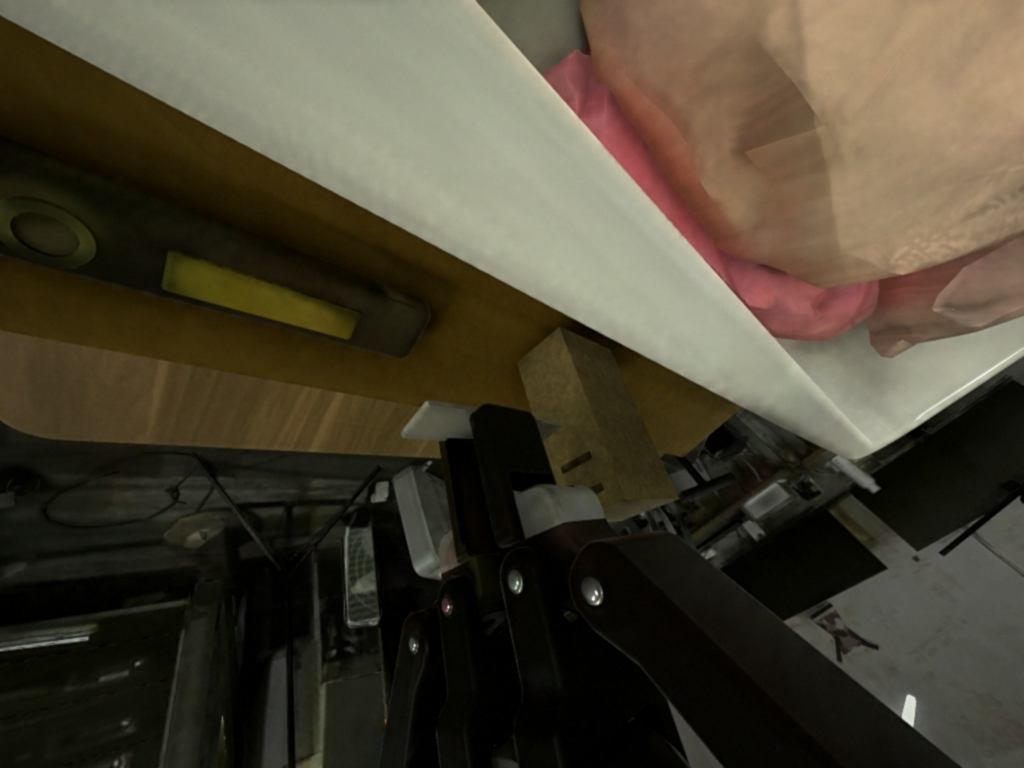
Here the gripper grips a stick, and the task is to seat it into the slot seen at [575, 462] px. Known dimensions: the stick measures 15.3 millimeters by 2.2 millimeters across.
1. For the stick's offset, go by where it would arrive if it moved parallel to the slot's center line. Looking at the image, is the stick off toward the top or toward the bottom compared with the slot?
It's off toward the top of the image.

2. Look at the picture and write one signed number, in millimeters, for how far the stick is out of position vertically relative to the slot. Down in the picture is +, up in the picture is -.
-10.0 mm

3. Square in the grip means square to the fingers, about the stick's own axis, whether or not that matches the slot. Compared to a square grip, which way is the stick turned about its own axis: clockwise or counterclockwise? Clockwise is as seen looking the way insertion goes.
Counterclockwise

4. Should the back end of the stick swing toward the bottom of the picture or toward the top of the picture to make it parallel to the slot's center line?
Up

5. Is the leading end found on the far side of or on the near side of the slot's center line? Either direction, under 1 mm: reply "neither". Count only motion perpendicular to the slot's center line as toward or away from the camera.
Near side

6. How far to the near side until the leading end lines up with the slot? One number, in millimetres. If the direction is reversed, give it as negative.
-3.5

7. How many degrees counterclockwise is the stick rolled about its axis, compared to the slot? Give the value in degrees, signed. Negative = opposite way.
7
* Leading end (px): (550, 433)
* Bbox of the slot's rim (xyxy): [560, 450, 592, 474]
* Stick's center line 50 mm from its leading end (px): (432, 420)
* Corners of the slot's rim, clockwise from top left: (560, 466), (589, 450), (592, 458), (562, 474)
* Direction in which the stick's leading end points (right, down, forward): [0.72, 0.16, 0.67]
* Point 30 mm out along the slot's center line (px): (523, 458)
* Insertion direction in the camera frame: [0.73, 0.20, 0.65]
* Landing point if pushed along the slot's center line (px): (585, 438)
